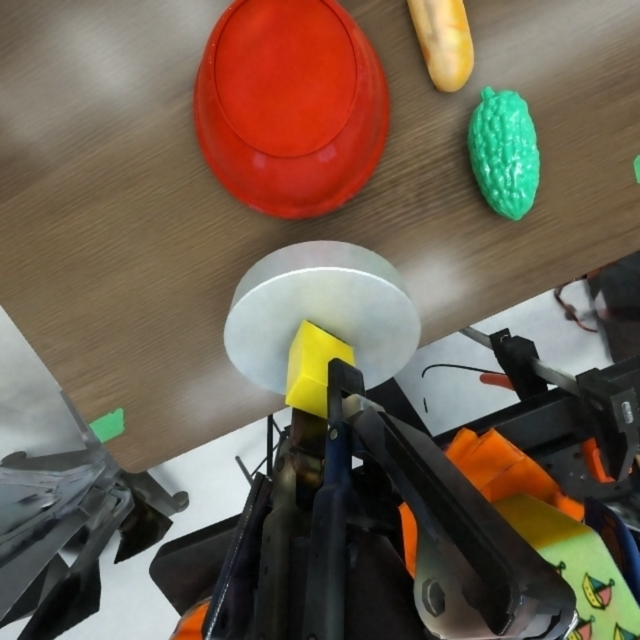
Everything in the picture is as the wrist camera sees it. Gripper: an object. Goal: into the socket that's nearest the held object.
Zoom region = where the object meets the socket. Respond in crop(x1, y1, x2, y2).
crop(210, 270, 370, 430)
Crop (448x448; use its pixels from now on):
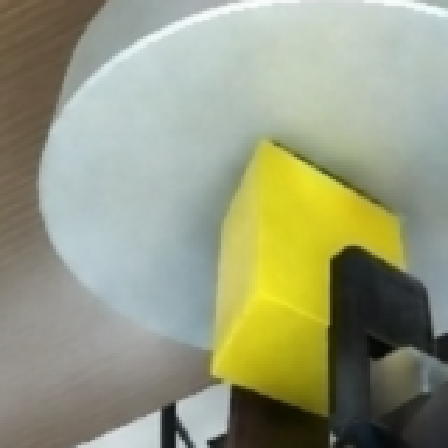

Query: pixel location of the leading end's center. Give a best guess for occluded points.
[310, 220]

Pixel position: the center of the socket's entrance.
[317, 223]

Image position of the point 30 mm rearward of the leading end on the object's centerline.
[314, 335]

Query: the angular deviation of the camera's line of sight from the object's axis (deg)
49°

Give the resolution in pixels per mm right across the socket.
4.3

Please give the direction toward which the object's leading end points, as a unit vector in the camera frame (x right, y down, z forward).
[-0.02, -0.68, 0.73]

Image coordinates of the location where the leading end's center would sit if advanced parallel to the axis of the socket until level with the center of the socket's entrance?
[309, 212]

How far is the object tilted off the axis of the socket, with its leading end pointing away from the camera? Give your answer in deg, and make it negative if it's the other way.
1

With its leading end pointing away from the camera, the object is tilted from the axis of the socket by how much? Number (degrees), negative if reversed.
1

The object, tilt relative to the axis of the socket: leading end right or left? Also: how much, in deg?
right, 1°

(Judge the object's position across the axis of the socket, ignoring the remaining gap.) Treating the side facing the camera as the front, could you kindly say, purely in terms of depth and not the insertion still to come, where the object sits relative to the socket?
In front of it

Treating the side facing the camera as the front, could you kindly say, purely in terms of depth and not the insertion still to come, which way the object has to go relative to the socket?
Toward the back

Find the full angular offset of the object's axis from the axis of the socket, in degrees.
2°
